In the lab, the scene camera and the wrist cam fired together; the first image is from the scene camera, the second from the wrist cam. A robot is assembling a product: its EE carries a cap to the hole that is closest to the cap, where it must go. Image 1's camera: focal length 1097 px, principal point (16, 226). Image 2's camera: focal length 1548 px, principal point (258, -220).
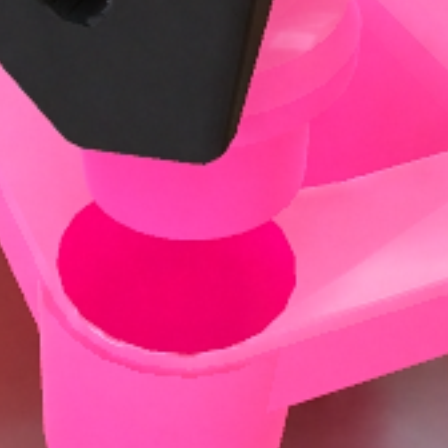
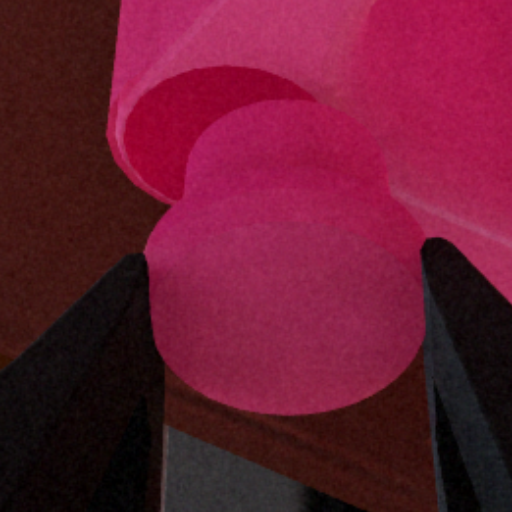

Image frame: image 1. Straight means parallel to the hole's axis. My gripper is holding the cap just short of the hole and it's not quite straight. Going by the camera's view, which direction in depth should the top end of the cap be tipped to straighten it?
Toward the camera
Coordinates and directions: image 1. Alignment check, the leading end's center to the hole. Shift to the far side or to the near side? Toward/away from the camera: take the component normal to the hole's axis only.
near side
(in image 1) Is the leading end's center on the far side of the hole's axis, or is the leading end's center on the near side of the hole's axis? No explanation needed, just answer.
far side
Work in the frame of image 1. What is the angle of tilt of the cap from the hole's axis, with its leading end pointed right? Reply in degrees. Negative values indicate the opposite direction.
5
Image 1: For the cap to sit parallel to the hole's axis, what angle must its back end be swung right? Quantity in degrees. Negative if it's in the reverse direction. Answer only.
5
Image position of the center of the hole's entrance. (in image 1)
(175, 260)
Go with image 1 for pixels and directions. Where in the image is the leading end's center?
(192, 163)
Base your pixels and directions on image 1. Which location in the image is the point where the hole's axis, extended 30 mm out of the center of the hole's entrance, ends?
(197, 15)
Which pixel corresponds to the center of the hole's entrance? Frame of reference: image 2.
(228, 141)
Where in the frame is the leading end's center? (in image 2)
(286, 176)
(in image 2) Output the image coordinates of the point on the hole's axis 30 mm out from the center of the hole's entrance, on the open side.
(222, 373)
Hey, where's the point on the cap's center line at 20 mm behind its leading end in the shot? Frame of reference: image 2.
(288, 322)
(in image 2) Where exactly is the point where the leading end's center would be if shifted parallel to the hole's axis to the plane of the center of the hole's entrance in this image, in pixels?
(285, 127)
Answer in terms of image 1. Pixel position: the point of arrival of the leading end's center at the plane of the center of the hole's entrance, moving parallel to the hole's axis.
(187, 213)
